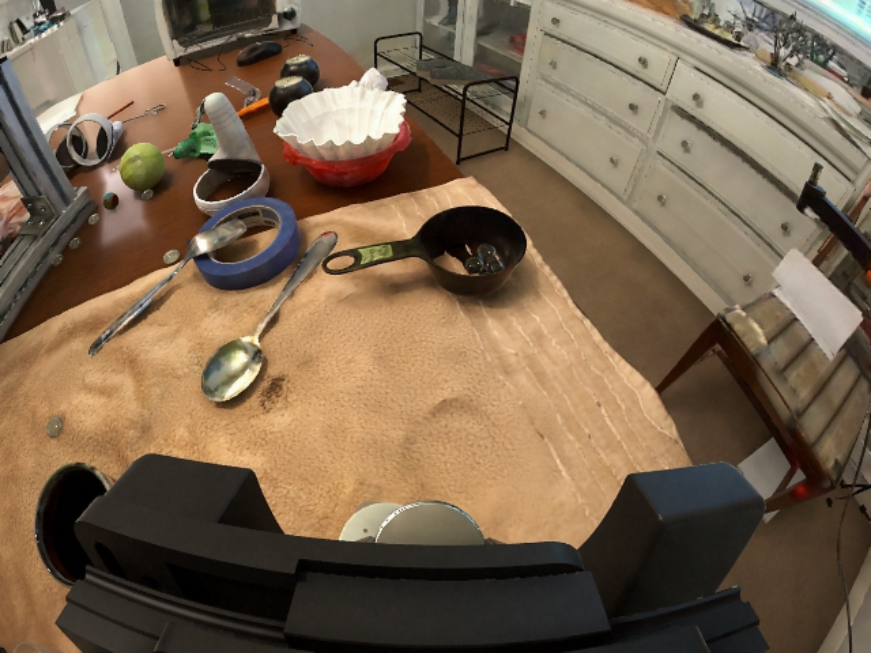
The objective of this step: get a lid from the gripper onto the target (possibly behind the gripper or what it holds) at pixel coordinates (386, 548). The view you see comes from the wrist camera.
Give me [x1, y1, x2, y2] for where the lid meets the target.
[240, 313, 580, 653]
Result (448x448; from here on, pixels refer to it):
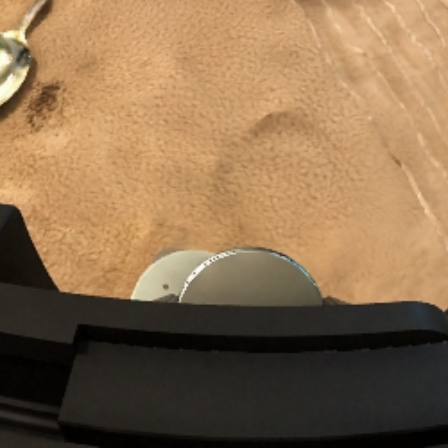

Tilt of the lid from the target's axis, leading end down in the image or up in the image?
Up

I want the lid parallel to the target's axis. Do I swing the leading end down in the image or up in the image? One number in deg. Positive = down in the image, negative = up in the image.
9.7

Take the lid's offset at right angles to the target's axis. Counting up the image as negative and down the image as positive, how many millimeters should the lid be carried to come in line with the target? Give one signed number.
-2 mm

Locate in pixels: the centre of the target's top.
(192, 309)

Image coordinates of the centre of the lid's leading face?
(250, 318)

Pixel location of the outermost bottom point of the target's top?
(191, 372)

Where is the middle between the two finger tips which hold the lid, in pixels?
(246, 308)

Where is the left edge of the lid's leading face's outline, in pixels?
(175, 316)

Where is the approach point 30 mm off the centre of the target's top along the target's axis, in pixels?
(182, 301)

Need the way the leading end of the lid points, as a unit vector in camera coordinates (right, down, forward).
[-0.02, 0.42, 0.91]

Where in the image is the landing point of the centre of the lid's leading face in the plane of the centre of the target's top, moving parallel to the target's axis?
(249, 319)
